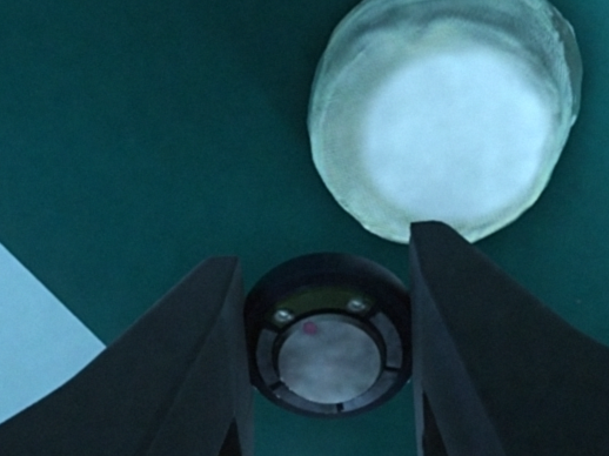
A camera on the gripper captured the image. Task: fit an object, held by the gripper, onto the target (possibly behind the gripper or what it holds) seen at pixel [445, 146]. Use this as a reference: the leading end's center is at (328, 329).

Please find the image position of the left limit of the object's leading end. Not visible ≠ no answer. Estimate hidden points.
(237, 336)

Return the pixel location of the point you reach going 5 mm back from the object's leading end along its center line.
(329, 363)

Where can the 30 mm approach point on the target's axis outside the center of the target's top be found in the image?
(476, 311)

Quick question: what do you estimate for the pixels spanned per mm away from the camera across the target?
9.9

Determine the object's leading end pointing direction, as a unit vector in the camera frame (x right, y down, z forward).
[0.02, -0.55, 0.83]

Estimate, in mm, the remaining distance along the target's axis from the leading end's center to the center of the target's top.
15 mm

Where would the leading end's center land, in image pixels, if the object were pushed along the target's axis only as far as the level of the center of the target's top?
(329, 249)

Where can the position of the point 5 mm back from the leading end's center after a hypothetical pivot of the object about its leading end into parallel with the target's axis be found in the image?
(328, 360)

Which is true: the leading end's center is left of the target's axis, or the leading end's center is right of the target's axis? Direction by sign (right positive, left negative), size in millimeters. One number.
-12

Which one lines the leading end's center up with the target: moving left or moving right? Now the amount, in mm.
right, 12 mm

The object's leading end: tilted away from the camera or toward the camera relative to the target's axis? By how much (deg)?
toward, 3.2 degrees

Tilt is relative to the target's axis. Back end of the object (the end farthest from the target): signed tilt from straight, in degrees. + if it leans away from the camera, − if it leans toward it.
3.2°

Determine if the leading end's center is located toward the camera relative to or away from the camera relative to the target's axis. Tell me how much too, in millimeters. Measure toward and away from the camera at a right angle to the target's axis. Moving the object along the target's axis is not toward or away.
away, 10 mm

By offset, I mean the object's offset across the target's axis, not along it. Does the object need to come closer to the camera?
Yes.

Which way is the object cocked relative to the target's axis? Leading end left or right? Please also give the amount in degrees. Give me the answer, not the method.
left, 0.2 degrees
